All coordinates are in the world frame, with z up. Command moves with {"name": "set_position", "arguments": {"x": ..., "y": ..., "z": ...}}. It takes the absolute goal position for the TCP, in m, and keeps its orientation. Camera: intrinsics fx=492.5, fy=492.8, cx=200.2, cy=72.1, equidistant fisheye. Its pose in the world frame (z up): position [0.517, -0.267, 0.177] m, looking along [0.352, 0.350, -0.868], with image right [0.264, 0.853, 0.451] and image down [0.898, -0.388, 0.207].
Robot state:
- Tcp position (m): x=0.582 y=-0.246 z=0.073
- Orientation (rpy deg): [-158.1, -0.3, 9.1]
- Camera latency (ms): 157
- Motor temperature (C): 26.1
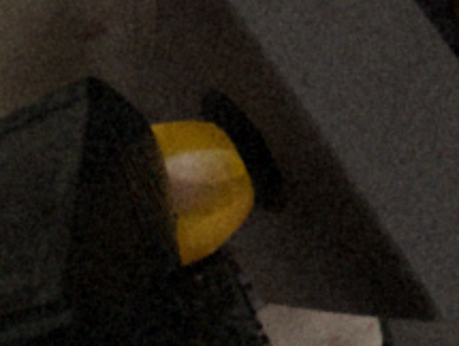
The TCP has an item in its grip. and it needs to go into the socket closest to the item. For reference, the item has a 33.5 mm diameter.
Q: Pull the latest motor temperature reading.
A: 26.1 C

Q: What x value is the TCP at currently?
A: 0.582 m
